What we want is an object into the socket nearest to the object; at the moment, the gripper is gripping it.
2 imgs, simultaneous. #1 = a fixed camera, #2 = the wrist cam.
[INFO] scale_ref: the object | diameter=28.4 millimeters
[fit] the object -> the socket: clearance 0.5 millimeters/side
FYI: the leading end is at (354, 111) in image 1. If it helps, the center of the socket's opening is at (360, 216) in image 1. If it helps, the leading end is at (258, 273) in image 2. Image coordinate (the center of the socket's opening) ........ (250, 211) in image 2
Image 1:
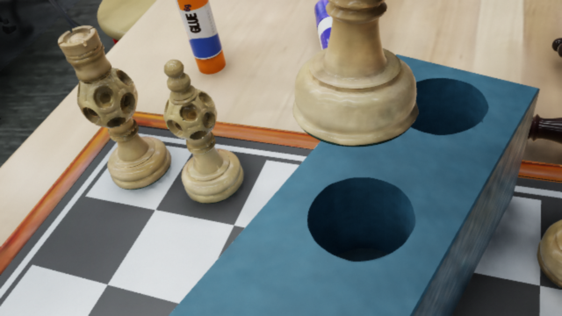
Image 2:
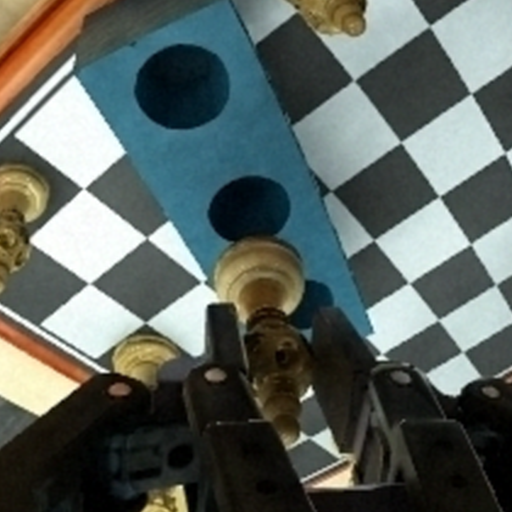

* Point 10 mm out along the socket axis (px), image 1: (358, 192)
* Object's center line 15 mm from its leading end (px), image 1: (356, 53)
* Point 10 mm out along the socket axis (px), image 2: (254, 228)
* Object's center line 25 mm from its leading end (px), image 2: (268, 323)
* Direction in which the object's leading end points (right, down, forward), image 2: [0.00, -0.63, 0.78]
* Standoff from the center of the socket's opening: 35.5 mm
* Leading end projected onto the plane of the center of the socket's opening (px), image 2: (243, 206)
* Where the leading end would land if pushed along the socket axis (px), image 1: (361, 207)
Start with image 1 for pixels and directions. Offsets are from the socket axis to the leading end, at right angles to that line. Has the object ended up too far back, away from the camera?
Yes
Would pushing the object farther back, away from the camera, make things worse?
Yes
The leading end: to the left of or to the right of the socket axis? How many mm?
0.4 mm right
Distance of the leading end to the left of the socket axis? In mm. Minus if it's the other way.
-0.4
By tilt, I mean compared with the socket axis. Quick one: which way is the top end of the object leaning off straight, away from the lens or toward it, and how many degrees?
Away from the lens, 6°
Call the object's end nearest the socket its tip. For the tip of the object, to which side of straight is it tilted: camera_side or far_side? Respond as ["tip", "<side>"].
["tip", "camera_side"]
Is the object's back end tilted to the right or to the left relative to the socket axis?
Right
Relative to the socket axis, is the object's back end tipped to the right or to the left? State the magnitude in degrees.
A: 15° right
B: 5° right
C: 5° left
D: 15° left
B
